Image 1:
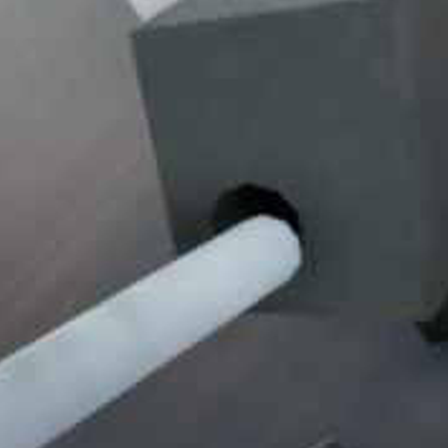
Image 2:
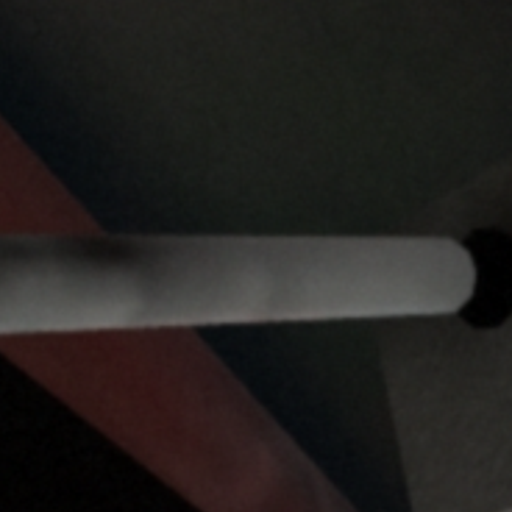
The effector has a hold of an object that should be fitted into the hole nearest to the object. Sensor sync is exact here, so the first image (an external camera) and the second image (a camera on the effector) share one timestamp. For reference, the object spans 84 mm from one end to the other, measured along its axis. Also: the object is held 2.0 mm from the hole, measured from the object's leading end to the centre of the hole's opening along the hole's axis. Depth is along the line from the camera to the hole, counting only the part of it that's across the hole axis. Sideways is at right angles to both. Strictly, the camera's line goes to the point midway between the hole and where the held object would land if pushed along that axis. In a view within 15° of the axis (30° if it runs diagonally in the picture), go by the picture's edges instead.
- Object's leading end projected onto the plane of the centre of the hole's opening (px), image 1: [280, 238]
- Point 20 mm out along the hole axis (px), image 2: [311, 253]
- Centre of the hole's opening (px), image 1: [255, 229]
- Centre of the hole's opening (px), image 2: [486, 277]
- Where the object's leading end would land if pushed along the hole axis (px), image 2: [465, 277]

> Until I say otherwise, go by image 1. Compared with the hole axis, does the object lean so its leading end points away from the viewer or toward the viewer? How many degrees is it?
Away, 3 deg

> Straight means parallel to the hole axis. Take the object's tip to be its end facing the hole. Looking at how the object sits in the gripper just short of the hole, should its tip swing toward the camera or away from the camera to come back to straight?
Its tip should swing 3° toward the camera.

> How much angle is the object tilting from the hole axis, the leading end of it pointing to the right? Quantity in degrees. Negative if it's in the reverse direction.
+8

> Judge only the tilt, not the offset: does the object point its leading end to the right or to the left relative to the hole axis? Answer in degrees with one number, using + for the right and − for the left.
+8
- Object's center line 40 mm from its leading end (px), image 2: [84, 282]
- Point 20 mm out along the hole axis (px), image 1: [149, 332]
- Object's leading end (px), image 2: [449, 275]
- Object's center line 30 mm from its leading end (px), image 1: [72, 371]
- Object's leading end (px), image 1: [270, 247]
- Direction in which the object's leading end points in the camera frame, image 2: [0.67, 0.10, 0.74]

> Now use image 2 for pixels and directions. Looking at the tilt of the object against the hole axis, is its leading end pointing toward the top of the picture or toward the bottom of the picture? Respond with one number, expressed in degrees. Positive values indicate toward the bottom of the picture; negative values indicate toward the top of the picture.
-5

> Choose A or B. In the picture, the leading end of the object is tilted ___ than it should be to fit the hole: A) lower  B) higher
B
